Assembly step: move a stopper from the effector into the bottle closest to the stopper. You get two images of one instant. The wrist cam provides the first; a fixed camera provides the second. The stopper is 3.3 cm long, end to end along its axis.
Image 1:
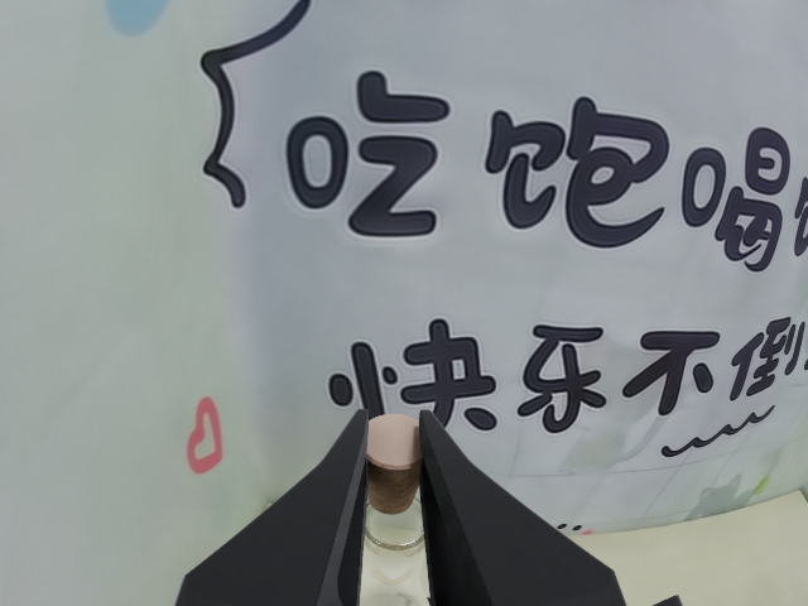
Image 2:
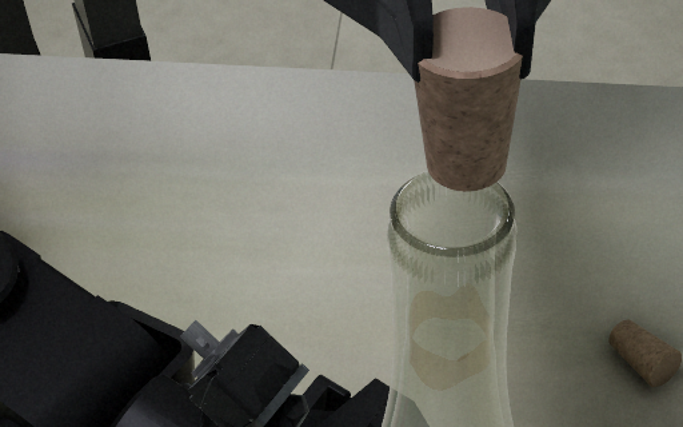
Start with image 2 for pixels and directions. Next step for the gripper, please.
Shift the stopper 2.8 mm to the left and 1.4 mm away from the viewer. Then guide it straight in.
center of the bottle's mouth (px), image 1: (396, 518)
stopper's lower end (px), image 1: (390, 496)
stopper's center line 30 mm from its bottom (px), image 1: (395, 445)
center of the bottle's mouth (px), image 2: (452, 207)
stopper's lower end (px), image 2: (466, 167)
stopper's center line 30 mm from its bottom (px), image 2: (467, 52)
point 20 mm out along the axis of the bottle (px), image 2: (453, 139)
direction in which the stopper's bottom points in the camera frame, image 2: [0.07, 0.72, 0.69]
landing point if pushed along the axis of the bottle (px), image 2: (464, 212)
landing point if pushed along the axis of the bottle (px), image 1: (389, 514)

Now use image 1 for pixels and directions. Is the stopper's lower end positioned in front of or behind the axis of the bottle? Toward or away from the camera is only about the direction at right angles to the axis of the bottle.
behind

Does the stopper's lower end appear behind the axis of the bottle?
yes

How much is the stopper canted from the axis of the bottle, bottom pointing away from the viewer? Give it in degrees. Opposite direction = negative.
1
